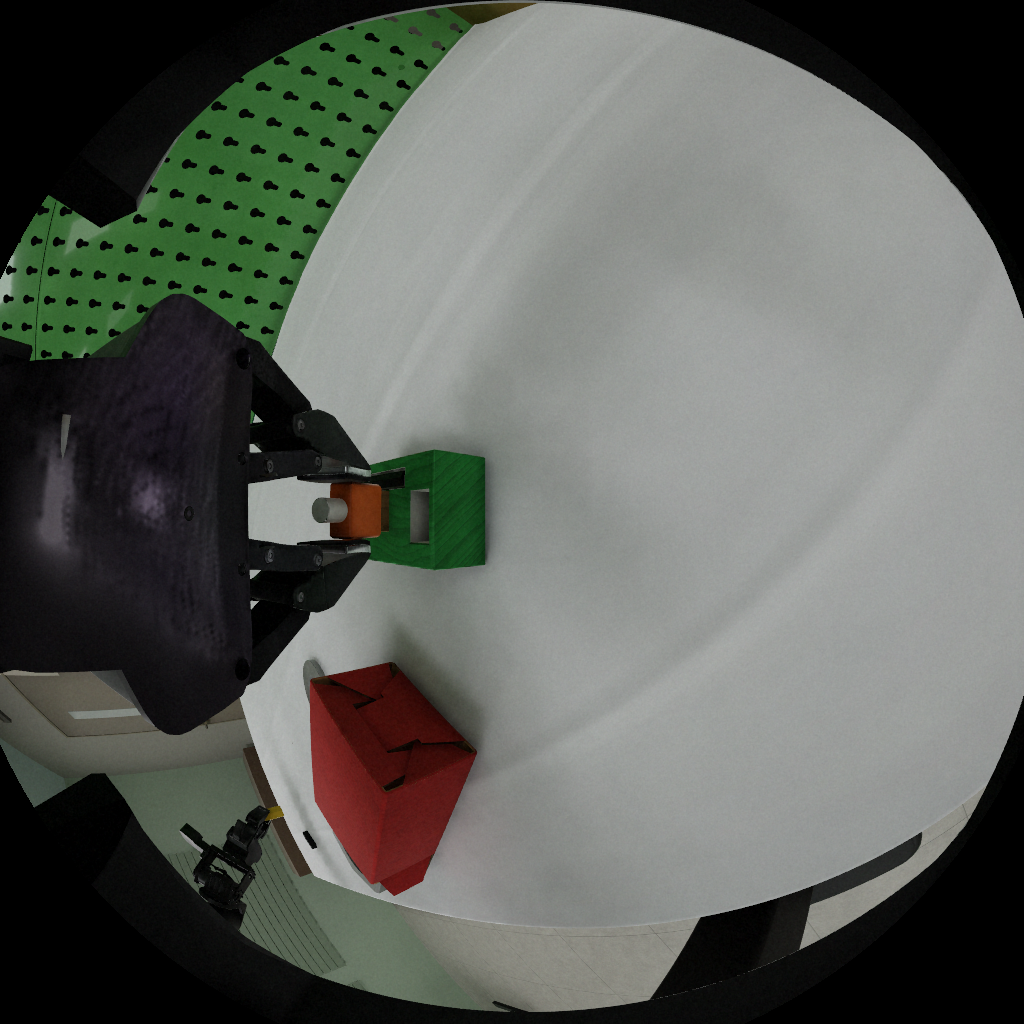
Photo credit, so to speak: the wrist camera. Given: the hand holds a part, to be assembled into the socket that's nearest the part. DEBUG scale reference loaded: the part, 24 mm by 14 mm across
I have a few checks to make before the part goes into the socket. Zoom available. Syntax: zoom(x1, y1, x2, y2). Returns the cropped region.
zoom(250, 430, 460, 640)
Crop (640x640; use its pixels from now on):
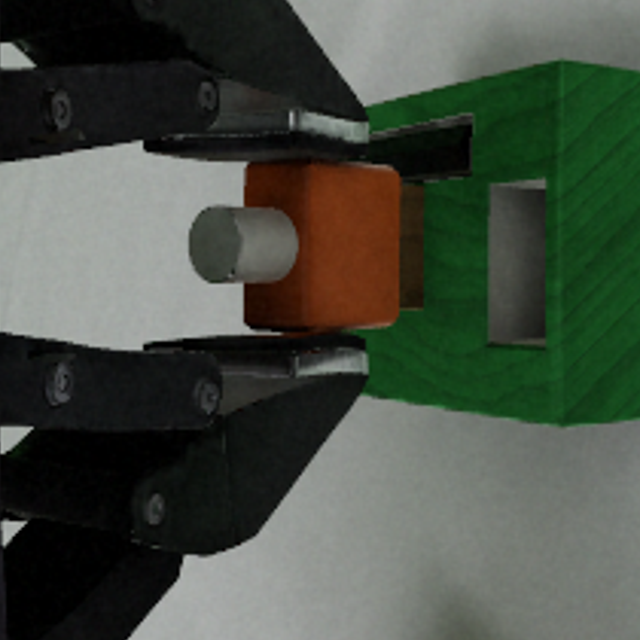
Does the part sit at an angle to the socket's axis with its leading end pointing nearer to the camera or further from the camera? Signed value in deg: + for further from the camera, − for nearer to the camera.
27
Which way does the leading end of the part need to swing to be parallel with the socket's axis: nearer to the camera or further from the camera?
nearer
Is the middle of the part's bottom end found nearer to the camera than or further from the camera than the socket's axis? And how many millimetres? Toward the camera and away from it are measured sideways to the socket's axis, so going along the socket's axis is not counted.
further, 8.0 mm
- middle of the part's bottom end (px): (369,246)
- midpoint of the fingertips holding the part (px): (291,245)
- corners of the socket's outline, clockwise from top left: (485,182), (544,175), (544,348), (484,344)
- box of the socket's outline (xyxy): [484, 175, 544, 348]
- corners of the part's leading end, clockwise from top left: (337,171), (405,170), (403,322), (335,319)
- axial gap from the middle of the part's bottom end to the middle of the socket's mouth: 21.9 mm
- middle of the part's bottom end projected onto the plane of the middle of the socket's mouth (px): (485,248)
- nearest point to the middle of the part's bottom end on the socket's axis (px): (394,260)
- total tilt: 27°
